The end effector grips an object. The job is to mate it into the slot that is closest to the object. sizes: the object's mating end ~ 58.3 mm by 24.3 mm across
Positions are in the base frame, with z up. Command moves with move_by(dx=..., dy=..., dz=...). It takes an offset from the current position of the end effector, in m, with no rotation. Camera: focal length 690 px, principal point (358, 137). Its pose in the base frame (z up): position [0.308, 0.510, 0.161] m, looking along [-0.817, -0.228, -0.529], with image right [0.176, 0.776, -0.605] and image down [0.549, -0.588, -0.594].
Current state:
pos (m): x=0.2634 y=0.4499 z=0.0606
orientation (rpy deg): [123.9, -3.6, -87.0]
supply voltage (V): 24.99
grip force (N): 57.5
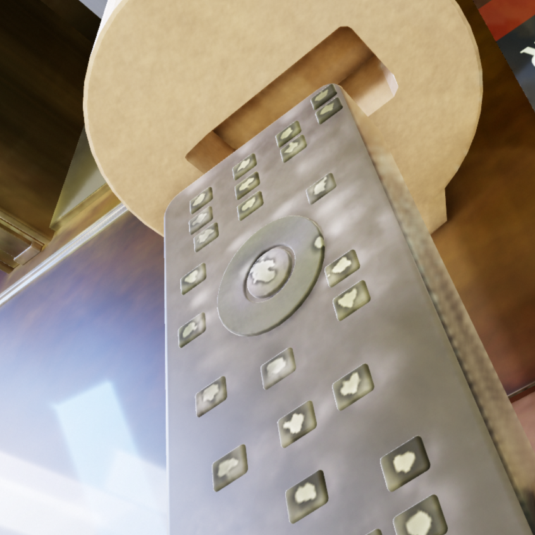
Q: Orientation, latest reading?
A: [123.9, -3.6, -87.0]

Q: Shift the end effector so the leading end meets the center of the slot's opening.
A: move_by(dx=-0.0195, dy=0.0064, dz=-0.0040)

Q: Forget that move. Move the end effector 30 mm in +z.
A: move_by(dx=0.0000, dy=0.0000, dz=0.0300)
